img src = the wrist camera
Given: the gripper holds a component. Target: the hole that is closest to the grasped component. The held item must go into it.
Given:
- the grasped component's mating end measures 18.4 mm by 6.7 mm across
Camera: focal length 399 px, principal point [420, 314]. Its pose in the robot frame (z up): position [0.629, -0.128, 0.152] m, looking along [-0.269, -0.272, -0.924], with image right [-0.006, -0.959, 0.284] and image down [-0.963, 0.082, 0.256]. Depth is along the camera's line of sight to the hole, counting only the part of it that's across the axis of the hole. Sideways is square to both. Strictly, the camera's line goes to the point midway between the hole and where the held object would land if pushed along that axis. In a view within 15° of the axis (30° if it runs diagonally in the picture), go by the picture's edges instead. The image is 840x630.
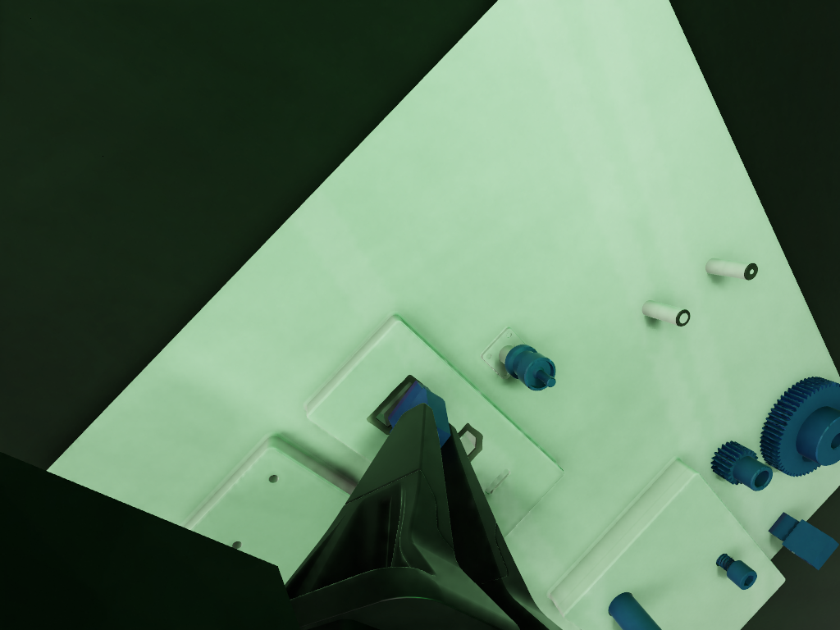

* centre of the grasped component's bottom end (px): [407, 402]
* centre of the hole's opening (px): [398, 405]
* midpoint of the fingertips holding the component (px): [424, 418]
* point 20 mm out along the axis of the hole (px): [412, 432]
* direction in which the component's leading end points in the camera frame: [-0.33, -0.30, 0.90]
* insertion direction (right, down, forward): [-0.28, -0.26, 0.92]
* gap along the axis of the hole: 0.0018 m
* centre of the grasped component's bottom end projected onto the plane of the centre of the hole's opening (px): [406, 400]

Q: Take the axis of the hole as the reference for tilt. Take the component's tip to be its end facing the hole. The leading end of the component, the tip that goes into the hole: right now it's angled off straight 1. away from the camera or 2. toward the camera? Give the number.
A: 2

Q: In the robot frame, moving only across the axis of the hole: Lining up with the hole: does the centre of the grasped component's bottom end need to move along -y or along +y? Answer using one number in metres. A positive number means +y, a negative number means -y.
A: 0.0032

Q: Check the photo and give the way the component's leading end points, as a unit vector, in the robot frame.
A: [0.05, 0.05, -1.00]

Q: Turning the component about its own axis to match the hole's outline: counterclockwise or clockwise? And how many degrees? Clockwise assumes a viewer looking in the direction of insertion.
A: clockwise, 8 deg

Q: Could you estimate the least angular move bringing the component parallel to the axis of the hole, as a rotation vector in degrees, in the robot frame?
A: [-3, 3, 0]

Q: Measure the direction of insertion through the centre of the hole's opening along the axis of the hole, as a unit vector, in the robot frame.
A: [0.00, 0.00, -1.00]
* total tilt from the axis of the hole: 4 deg
